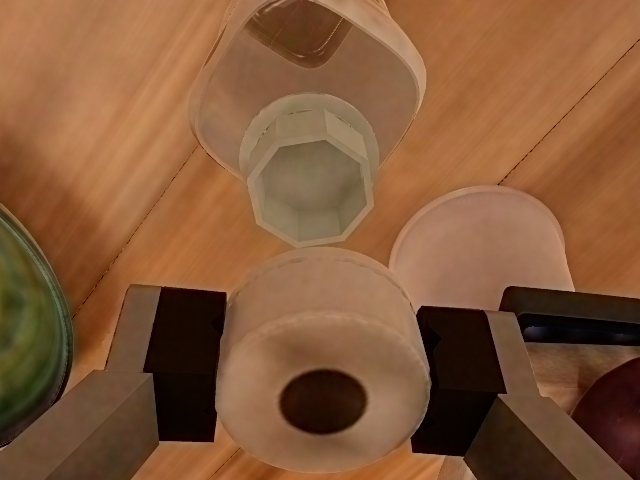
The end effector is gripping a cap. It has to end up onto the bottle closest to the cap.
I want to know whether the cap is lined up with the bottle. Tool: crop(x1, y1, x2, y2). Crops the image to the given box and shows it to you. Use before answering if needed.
crop(140, 100, 520, 480)
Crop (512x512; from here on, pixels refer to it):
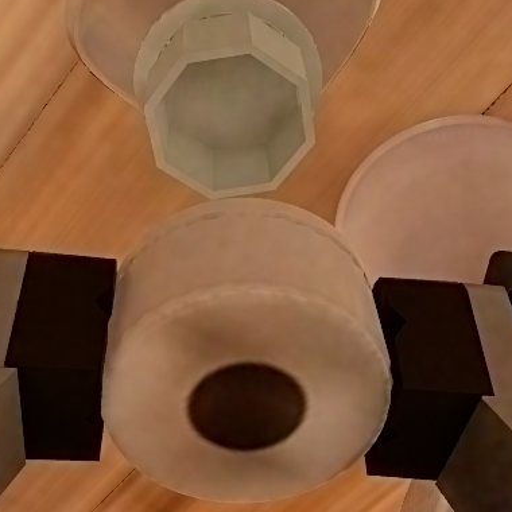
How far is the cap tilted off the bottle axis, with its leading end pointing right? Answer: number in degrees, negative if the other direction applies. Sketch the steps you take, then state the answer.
Leading end at (241, 305)
10 mm back along its center line: (244, 360)
If it were straight, that would be at (244, 360)
The difference has a component of 0.1 px right
At about 8.84 px/mm, that's 0.1 / 8.84 = 0.0 mm
Its tail end leans asin(0.0 / 10) = 0° that way
Answer: 0
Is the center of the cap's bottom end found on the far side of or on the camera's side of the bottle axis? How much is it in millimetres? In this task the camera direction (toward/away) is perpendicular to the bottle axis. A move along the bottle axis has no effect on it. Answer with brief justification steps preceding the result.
Leading end at (241, 305), bottle at (230, 124)
Gap along the axis ≈ 31.9 mm
Pushed straight on, it lands at (234, 176)
Its miss has a component of 52.3 px away from the camera
Scale that way ≈ 5.83 px/mm
Offset = 52.3 / 5.83 = 9.0 mm
Answer: Far side, 9.0 mm
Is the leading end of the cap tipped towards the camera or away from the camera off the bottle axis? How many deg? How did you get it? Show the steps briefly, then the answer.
If it were straight, the cap would be seen about 38° from end-on
It's seen about 38° from end-on
Its tail end leans 38 - 38 = 0°
Answer: 0°
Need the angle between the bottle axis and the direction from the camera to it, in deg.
26°
